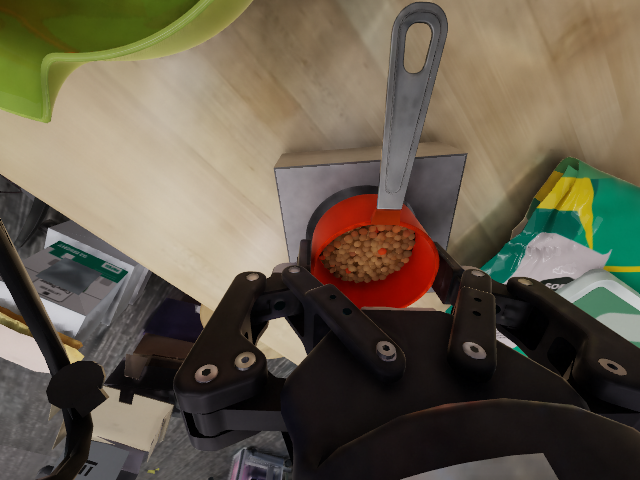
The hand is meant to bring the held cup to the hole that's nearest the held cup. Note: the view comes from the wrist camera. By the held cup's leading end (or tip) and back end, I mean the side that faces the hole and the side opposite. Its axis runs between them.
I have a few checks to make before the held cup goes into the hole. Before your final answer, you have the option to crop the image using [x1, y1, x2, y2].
[250, 100, 470, 320]
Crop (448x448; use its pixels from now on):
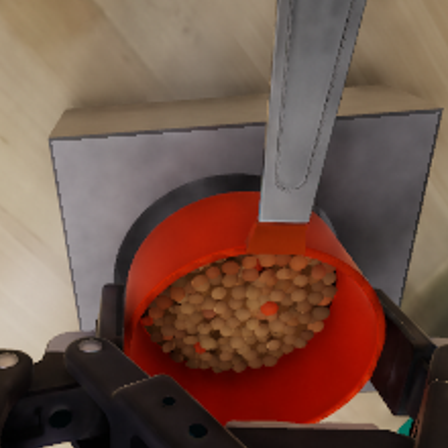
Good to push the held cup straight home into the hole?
Not yet. Tilt the held cup's back end 4° toward the camera, pivoting on its leading end. Then guide it straight in.
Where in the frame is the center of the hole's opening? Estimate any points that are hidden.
(226, 283)
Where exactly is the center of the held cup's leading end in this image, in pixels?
(233, 289)
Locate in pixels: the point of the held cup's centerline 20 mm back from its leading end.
(244, 326)
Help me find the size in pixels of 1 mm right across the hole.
2.9
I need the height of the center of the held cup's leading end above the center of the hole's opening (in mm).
6.2 mm
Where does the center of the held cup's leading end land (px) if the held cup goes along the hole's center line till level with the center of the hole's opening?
(231, 280)
